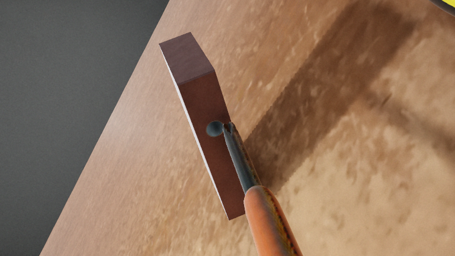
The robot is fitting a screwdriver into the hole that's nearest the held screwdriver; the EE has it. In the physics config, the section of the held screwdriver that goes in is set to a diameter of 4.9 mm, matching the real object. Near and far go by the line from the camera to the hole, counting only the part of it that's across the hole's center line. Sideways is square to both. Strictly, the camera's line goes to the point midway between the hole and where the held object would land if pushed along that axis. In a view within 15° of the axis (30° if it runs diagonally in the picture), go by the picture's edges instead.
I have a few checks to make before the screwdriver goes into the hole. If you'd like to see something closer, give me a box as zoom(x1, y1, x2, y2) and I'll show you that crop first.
zoom(170, 70, 290, 190)
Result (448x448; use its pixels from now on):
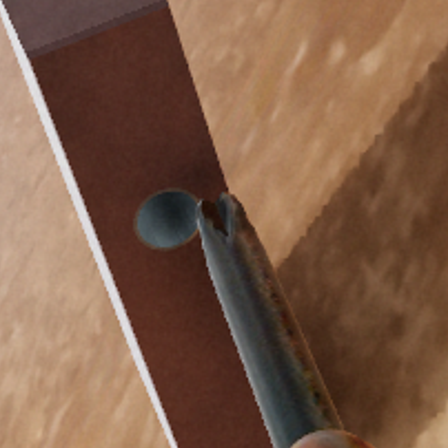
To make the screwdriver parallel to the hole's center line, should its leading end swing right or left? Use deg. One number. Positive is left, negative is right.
4
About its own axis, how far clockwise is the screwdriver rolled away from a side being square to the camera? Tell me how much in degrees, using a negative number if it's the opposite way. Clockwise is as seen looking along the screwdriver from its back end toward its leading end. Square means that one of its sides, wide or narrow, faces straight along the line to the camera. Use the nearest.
3
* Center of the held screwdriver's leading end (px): x=216, y=207
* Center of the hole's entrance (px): x=168, y=219
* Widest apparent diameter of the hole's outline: 64 px
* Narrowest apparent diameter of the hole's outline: 53 px
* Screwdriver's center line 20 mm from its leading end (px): x=266, y=332
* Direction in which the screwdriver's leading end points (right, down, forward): [-0.19, -0.47, 0.86]
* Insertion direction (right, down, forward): [-0.28, -0.50, 0.82]
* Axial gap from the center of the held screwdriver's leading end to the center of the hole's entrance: 2.1 mm
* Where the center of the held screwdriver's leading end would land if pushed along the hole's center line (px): x=209, y=195
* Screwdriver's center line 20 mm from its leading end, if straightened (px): x=291, y=341
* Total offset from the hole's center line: 4.0 mm
